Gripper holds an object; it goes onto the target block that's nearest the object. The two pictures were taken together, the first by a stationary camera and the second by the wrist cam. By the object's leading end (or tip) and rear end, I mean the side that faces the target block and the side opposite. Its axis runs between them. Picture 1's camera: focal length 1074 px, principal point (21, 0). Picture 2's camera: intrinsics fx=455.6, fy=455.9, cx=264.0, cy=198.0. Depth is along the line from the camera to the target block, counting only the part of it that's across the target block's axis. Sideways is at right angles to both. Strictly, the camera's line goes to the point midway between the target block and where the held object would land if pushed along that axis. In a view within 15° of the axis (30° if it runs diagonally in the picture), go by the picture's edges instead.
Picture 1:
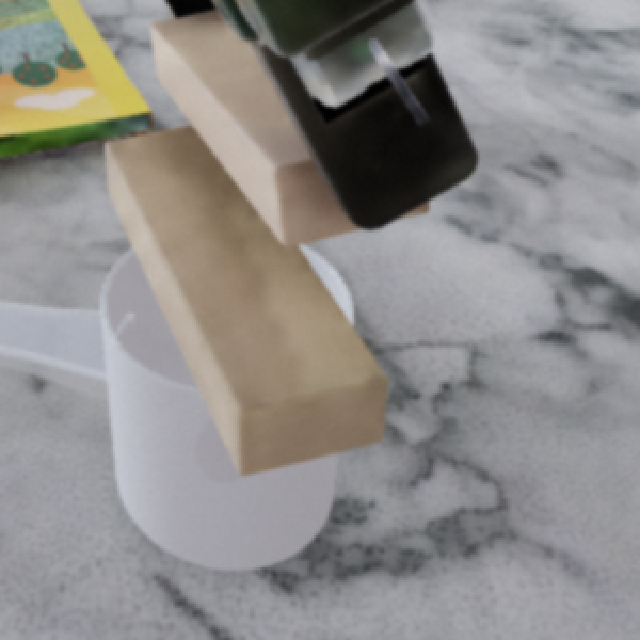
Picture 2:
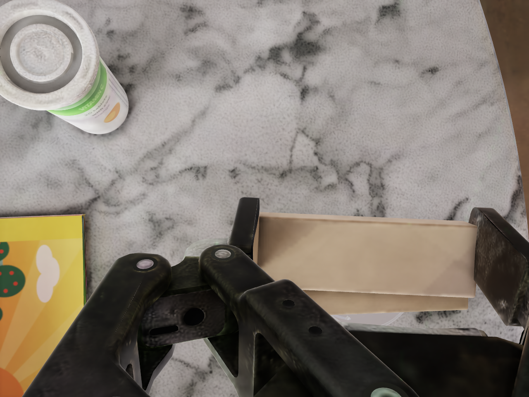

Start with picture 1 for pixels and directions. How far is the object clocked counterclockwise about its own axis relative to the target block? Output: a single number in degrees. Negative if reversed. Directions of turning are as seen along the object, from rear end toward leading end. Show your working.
Across its leading end, its midline runs from (210, 151) to (332, 121)
Matched to the target block, that would run from (210, 152) to (331, 120)
So it's rolled about 2° clockwise
Answer: -2
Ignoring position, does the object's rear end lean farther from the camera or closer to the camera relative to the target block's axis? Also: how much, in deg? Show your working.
Leading end at (271, 136)
10 mm back along its center line: (265, 88)
If it were straight, that would be at (272, 91)
The difference has a component of 3.7 px farther from the camera
At about 2.85 px/mm, that's 3.7 / 2.85 = 1.3 mm
Its rear end leans asin(1.3 / 10) = 7° that way, so its leading end points closer to the camera
Answer: 7° farther
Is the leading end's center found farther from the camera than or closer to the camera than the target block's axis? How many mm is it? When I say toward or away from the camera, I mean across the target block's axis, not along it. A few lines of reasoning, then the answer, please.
Picture 1: leading end at (271, 136), target block at (224, 240)
Picture 2: leading end at (357, 249), target block at (380, 282)
Let g be the gap along the axis, d the offset away from picture 1's camera, and s the offset to the right in picture 1
s ≈ 8.2 mm
In picture 1 it looks 19.6 mm out along the axis: 0.77 g + 0.64 d - 0.02 s = 19.6
In picture 2 it looks -12.2 mm out along the axis: 0.42 g - 0.91 d - 0.04 s = -12.2
Solving: g = 10.7 mm, d = 18.0 mm
Answer: 18.0 mm farther
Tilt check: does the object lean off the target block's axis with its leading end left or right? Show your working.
Leading end at (271, 136)
10 mm back along its center line: (265, 88)
If it were straight, that would be at (272, 91)
The difference has a component of 7.5 px left
At about 5.51 px/mm, that's 7.5 / 5.51 = 1.4 mm
Its rear end leans asin(1.4 / 10) = 8° that way, so its leading end points right
Answer: Right
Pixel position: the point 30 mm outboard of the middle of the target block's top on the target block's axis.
(225, 100)
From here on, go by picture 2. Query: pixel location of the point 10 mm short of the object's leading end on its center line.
(362, 254)
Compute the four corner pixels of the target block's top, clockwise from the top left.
(286, 252), (470, 250), (469, 311), (285, 317)
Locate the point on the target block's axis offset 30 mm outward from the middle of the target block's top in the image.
(417, 300)
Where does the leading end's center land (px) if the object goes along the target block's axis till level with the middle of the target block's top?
(347, 246)
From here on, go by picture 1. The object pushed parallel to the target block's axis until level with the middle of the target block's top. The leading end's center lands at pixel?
(270, 182)
